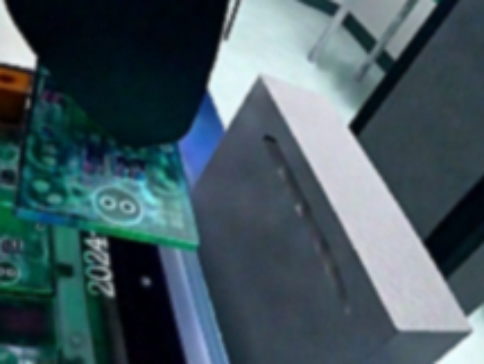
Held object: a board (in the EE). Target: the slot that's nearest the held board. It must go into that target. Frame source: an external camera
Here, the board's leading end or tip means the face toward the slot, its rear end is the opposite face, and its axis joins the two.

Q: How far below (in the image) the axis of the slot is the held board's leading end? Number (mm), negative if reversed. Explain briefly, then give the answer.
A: Leading end at (175, 131), slot at (303, 208)
Gap along the axis ≈ 44.9 mm
Pushed straight in, it lands at (334, 171)
Its miss has a component of 43.6 px toward the top of the picture
Scale that way ≈ 3.76 px/mm
Offset = 43.6 / 3.76 = 11.6 mm
Answer: -11.6

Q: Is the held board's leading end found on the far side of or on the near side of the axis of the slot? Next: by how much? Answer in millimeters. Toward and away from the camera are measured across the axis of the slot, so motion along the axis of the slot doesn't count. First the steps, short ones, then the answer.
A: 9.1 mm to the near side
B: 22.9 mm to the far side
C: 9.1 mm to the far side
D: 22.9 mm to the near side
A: Leading end at (175, 131), slot at (303, 208)
Gap along the axis ≈ 44.9 mm
Pushed straight in, it lands at (334, 171)
Its miss has a component of 21.3 px to the near side
Scale that way ≈ 2.34 px/mm
Offset = 21.3 / 2.34 = 9.1 mm
Answer: A

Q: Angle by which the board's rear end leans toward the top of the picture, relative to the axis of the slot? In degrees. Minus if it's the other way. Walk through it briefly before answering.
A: Leading end at (175, 131)
30 mm back along its center line: (39, 94)
If it were straight, that would be at (39, 101)
The difference has a component of 7.4 px toward the top of the picture
At about 5.1 px/mm, that's 7.4 / 5.1 = 1.5 mm
Its rear end leans asin(1.5 / 30) = 3° that way, so its leading end points toward the bottom of the picture
Answer: +3

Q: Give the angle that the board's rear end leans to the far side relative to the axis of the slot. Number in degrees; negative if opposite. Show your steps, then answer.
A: If it were straight, the board would be seen about 68° from end-on
It's seen about 71° from end-on
Its rear end leans 71 - 68 = 3° to the far side, so its leading end points to the near side
Answer: +3
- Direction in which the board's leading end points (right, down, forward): [0.83, 0.17, 0.53]
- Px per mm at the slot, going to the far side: 2.2
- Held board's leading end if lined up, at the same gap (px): (150, 179)
